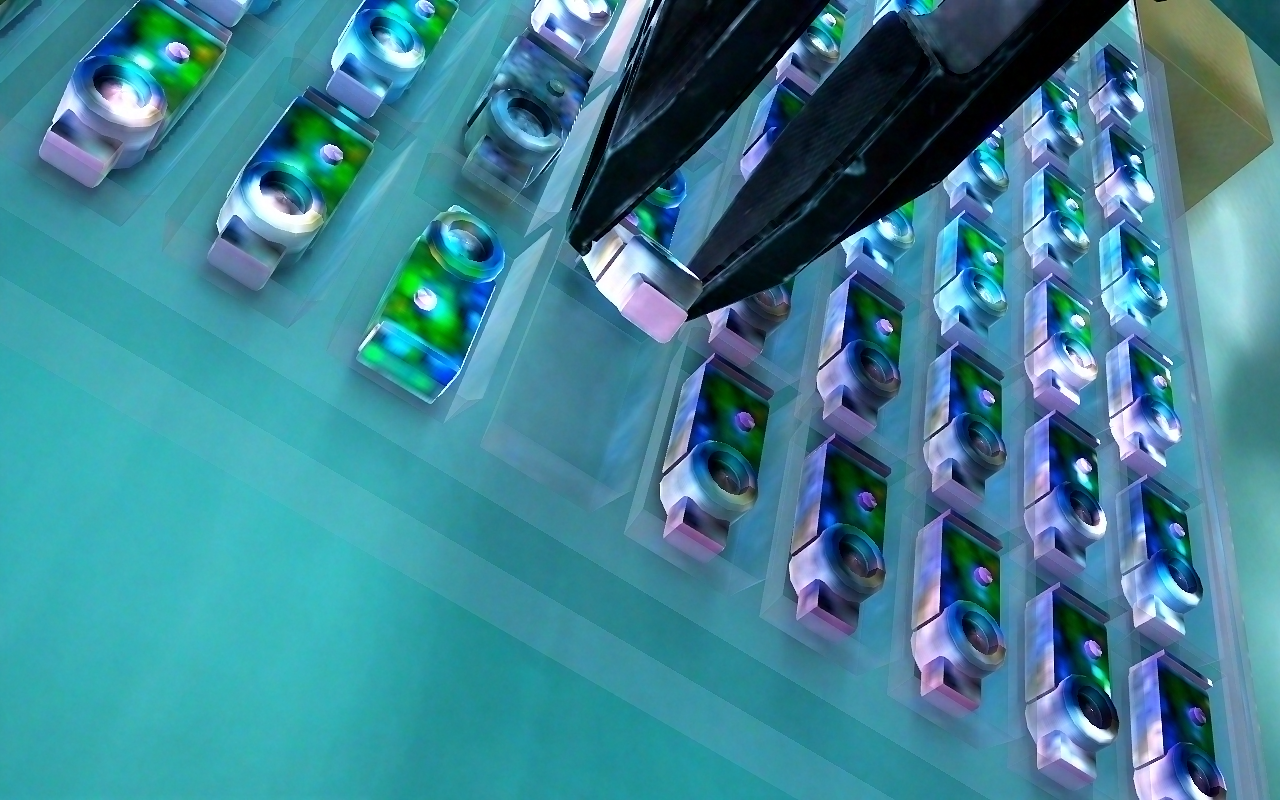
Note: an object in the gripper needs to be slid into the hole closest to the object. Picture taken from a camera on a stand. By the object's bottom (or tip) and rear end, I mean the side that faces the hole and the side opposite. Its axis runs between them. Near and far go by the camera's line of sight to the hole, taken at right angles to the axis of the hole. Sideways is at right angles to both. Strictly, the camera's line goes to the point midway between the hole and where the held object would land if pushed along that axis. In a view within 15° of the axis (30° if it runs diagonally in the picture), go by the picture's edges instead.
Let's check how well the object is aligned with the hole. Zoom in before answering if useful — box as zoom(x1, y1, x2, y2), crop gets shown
zoom(420, 160, 860, 600)
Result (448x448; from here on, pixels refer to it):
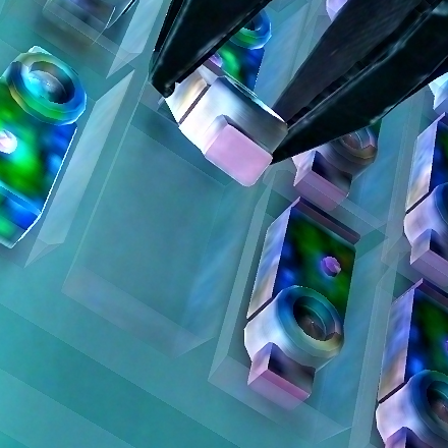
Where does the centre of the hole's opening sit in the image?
x=178, y=203
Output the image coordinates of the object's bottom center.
x=207, y=142
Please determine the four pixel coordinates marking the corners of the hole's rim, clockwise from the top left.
x=148, y=77, x=265, y=155, x=212, y=346, x=75, y=261
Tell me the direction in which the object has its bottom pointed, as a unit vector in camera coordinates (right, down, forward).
[-0.61, 0.78, 0.16]
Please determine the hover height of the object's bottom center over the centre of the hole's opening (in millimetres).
10.4
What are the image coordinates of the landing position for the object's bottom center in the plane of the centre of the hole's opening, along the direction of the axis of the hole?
x=167, y=185
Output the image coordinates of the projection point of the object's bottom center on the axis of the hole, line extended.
x=219, y=161
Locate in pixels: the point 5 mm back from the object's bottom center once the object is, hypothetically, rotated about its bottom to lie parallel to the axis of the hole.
x=227, y=120
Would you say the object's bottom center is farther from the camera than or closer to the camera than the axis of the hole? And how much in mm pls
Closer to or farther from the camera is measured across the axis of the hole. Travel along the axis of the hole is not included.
1.3 mm farther
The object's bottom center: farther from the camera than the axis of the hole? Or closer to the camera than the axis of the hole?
farther
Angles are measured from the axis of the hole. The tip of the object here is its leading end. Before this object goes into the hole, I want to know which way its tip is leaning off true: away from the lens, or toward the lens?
Toward the lens
